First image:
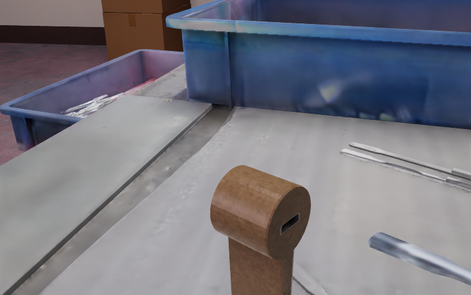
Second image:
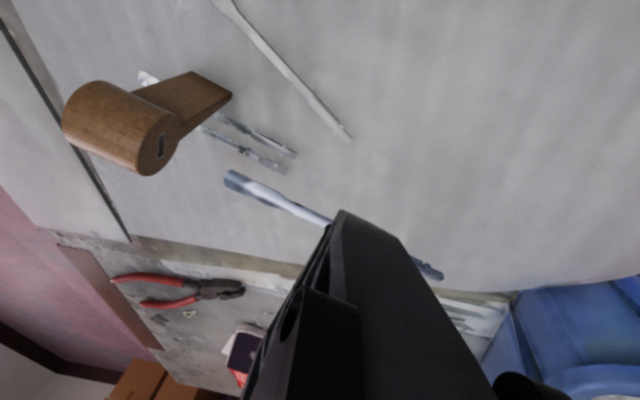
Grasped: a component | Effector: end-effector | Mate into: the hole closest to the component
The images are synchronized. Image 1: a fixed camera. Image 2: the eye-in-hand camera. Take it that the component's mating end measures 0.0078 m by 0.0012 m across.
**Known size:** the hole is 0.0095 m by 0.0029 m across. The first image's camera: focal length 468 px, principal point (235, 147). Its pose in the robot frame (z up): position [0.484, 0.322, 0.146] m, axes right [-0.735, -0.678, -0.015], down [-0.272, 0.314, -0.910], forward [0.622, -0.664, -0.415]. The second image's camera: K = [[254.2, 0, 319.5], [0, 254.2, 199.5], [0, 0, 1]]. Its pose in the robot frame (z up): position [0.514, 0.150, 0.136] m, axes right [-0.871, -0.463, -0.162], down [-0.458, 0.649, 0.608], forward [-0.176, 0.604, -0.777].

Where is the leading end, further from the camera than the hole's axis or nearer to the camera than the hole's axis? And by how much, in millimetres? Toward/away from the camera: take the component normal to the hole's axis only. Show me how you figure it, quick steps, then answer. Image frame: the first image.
The first image: leading end at (371, 237), hole at (290, 223)
The second image: leading end at (224, 176), hole at (161, 146)
Let g be the gap along the axis, d the offset away from the first image's camera, and s the offset downward in the first image
s ≈ -5.4 mm
In the first image it looks 22.8 mm out along the axis: 0.89 g + 0.45 d + 0.01 s = 22.8
In the second image it looks 0.3 mm across the axis (down is positive): -1.0 d - 0.09 s = 0.3
Solving: g = 25.6 mm, d = 0.2 mm
Final answer: further, 0.2 mm
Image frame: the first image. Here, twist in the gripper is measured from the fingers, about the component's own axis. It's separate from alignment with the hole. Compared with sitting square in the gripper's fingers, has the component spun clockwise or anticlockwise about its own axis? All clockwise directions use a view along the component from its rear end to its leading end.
anticlockwise
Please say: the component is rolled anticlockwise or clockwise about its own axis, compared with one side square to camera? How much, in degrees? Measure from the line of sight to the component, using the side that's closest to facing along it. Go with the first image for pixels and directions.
anticlockwise, 34°
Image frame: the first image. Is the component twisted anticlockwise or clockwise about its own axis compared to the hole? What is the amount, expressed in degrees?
clockwise, 3°
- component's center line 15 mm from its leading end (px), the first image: (424, 258)
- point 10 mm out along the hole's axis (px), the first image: (317, 235)
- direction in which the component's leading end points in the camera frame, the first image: [-0.76, -0.26, 0.59]
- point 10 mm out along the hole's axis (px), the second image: (188, 158)
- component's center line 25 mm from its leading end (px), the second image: (288, 206)
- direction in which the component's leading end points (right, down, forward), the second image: [-0.89, -0.42, -0.16]
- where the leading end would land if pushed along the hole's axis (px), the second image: (153, 143)
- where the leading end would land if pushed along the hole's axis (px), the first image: (296, 207)
